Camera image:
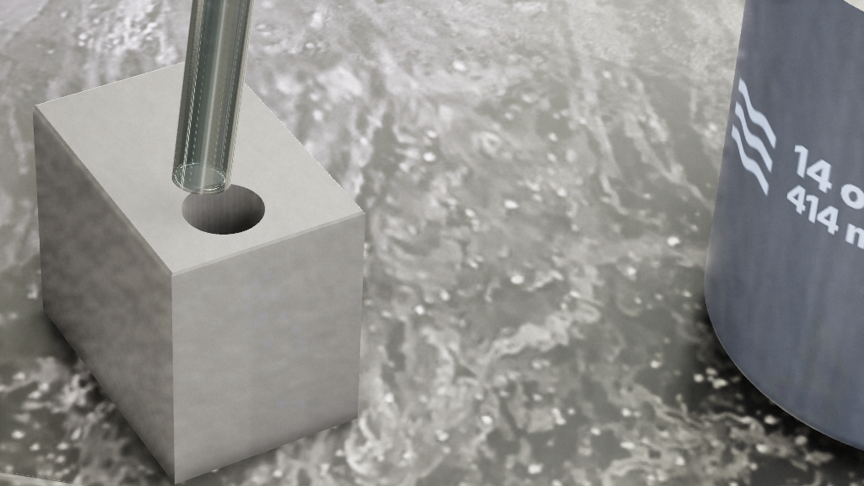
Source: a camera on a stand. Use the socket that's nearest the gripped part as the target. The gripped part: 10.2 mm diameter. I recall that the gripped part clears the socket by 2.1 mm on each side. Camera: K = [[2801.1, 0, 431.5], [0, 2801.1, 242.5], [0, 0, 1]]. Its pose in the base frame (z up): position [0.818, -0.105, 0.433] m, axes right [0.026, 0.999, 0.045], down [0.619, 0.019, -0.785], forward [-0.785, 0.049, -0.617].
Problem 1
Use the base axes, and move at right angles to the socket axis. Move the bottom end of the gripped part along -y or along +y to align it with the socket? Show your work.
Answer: Move right ≈ 3.8 mm, along [-0.04, 1.00, 0.00]
Move farther from the camera ≈ 0.0 mm, along [-1.00, -0.04, 0.00]
y: 3.8 × 1.0 + 0.0 × -0.04 = 3.8 mm
So: +y

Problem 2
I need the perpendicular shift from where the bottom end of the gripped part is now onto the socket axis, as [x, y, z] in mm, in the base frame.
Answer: [-0.2, 3.7, 0.0]

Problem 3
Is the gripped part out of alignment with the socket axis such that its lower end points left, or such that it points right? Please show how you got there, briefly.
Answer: Lower end at (201, 179)
20 mm back along its center line: (213, 77)
If it were straight, that would be at (200, 82)
The difference has a component of 13.4 px right
At about 6.04 px/mm, that's 13.4 / 6.04 = 2.2 mm
Its back end leans asin(2.2 / 20) = 6° that way, so its lower end points left
So: left

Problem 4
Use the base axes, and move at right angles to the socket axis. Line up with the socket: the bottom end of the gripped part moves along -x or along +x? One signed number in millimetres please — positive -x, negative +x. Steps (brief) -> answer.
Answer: Move right ≈ 3.8 mm, along [-0.04, 1.00, 0.00]
Move farther from the camera ≈ 0.0 mm, along [-1.00, -0.04, 0.00]
x: 3.8 × -0.04 + 0.0 × -1.0 = -0.2 mm
So: 0.2

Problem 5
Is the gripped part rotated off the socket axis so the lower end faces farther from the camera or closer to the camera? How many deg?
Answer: 5° closer

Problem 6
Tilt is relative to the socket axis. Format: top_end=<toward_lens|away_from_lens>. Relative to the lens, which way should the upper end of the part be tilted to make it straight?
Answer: top_end=toward_lens

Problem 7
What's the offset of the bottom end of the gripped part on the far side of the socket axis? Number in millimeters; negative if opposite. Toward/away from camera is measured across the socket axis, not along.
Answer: 0.0

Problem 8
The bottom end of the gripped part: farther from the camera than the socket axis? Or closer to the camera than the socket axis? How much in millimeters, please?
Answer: 0.0 mm

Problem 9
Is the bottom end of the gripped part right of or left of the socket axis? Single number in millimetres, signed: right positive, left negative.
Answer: -3.8

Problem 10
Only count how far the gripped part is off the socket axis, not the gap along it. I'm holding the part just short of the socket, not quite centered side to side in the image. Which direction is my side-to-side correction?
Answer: Rightward.
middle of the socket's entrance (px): (223, 208)
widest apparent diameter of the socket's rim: 84 px
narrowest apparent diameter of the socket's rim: 51 px
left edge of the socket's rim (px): (181, 208)
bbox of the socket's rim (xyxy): [181, 183, 265, 234]
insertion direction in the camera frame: [-0.05, 0.79, 0.62]
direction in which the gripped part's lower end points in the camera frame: [-0.15, 0.83, 0.53]
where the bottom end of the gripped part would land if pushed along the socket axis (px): (201, 208)
